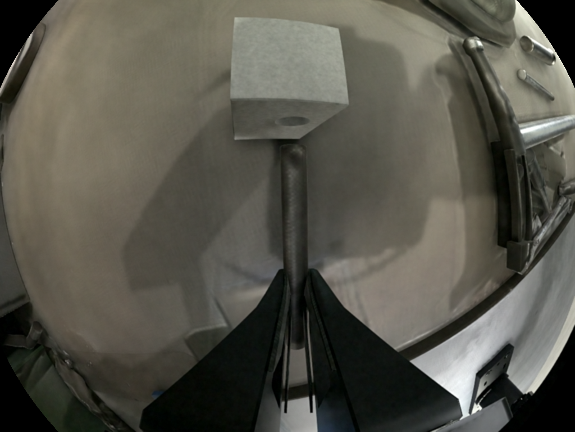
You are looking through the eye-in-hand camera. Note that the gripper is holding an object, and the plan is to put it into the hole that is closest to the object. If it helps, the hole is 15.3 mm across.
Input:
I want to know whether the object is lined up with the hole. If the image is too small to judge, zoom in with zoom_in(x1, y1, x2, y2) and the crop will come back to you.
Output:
zoom_in(190, 50, 390, 250)
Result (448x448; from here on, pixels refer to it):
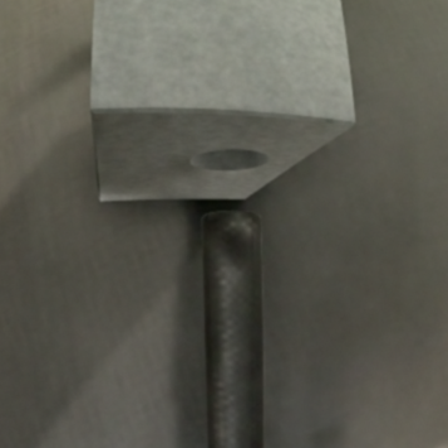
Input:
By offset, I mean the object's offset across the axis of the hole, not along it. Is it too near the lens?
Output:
Yes
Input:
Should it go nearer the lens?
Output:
No
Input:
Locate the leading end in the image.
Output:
(231, 214)
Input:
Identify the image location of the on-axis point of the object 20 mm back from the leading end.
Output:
(233, 323)
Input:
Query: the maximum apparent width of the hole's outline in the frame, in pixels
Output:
79
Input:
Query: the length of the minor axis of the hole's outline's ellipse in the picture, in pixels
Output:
21
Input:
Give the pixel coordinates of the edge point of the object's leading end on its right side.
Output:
(261, 214)
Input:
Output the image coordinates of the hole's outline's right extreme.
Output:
(269, 159)
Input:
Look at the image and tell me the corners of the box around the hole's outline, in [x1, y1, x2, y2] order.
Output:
[189, 149, 269, 170]
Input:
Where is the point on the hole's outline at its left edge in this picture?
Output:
(190, 162)
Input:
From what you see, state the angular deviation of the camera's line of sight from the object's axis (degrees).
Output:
80
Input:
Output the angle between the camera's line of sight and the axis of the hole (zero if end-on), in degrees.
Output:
74
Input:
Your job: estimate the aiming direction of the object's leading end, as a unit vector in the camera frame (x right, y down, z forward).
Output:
[-0.03, -0.99, -0.15]
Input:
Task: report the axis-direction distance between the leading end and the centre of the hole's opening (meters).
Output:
0.0115
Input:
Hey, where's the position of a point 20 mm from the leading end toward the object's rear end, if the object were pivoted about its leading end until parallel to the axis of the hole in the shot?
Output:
(235, 323)
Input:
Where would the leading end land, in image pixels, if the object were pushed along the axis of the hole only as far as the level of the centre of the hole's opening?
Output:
(228, 154)
